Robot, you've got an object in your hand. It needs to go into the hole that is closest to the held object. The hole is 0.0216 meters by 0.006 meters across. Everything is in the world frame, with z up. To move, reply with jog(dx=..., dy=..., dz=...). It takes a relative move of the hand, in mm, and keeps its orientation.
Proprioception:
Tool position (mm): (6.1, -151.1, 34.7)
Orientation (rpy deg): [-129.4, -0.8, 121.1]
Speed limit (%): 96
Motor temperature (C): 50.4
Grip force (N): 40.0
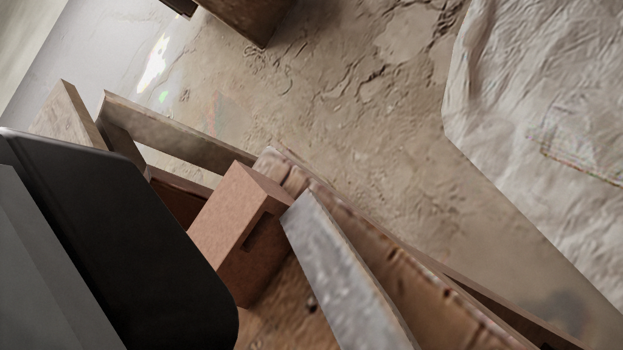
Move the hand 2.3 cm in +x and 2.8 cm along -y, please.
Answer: jog(dx=23.0, dy=-28.0, dz=0.0)

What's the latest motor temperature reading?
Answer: 50.4 C
